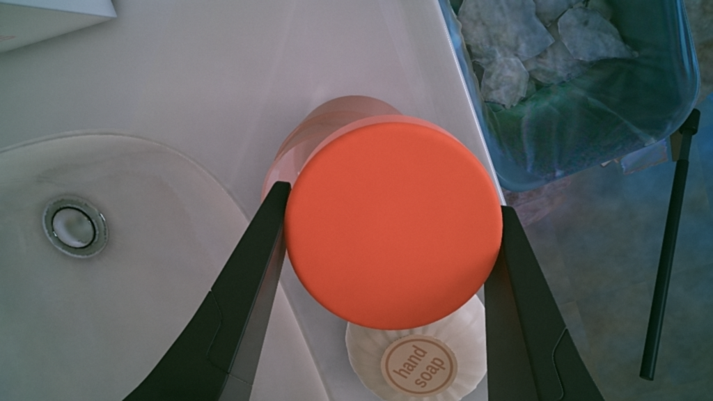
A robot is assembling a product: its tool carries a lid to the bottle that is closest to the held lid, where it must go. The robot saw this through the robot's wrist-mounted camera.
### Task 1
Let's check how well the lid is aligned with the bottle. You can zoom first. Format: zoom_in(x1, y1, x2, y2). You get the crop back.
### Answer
zoom_in(120, 0, 520, 400)
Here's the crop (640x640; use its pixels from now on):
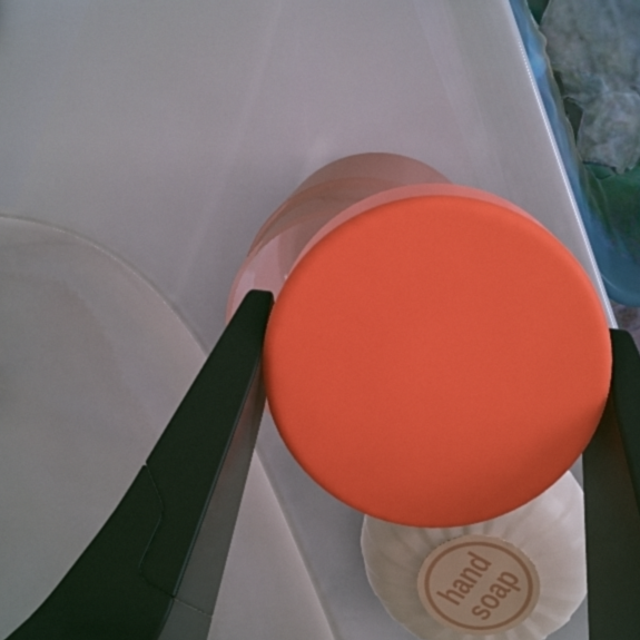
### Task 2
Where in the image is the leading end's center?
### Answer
(431,341)
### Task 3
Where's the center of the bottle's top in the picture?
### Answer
(351,335)
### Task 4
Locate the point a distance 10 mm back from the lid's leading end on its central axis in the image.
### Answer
(434,358)
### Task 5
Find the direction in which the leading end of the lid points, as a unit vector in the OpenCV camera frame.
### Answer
[0.02, -0.25, 0.97]
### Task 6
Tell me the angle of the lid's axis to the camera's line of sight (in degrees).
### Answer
16
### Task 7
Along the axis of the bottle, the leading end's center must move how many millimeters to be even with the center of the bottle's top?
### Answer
6.5 mm
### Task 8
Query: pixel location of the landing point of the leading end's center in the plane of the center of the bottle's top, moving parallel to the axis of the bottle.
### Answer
(432,328)
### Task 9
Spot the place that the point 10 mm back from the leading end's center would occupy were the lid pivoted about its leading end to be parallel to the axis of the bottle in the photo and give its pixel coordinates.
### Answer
(429,364)
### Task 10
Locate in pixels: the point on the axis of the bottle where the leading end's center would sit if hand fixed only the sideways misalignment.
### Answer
(346,348)
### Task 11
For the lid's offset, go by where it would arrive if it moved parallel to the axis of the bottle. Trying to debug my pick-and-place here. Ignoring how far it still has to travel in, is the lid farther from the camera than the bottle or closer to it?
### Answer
Closer
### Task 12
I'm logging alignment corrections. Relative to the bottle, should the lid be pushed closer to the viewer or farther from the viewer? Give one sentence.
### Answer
It should be pushed farther from the viewer.
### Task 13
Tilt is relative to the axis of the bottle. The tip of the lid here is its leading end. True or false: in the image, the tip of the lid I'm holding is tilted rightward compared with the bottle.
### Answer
False
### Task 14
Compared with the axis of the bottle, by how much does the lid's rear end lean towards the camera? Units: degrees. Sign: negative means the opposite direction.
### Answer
7
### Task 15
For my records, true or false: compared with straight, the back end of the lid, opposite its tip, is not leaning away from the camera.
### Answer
True
